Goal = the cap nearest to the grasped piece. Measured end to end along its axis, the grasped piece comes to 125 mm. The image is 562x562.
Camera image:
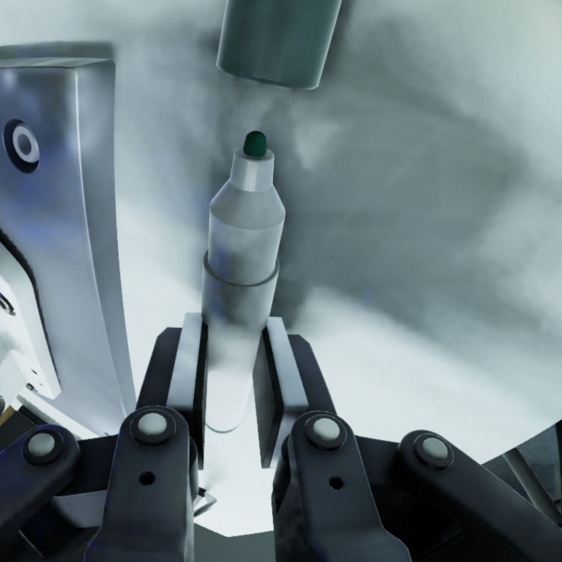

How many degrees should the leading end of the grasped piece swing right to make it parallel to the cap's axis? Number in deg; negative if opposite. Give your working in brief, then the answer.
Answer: Leading end at (256, 131)
50 mm back along its center line: (234, 315)
If it were straight, that would be at (218, 313)
The difference has a component of 15.8 px right
At about 3.73 px/mm, that's 15.8 / 3.73 = 4.2 mm
Its tail end leans asin(4.2 / 50) = 5° that way, so its leading end points left
Answer: 5
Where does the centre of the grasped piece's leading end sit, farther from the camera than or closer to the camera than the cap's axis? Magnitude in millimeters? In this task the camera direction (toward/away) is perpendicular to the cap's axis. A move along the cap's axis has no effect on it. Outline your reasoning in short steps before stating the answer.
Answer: Leading end at (256, 131), cap at (267, 74)
Gap along the axis ≈ 10.0 mm
Pushed straight in, it lands at (268, 77)
Its miss has a component of 2.6 px closer to the camera
Scale that way ≈ 0.94 px/mm
Offset = 2.6 / 0.94 = 2.8 mm
Answer: 2.8 mm closer
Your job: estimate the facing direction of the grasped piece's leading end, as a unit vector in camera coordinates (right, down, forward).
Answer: [0.07, -0.63, -0.77]
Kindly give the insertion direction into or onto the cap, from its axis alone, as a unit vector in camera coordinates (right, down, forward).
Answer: [0.15, -0.62, -0.77]
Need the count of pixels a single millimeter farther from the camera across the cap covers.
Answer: 0.9
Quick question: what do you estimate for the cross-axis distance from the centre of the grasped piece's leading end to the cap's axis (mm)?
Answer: 2.8
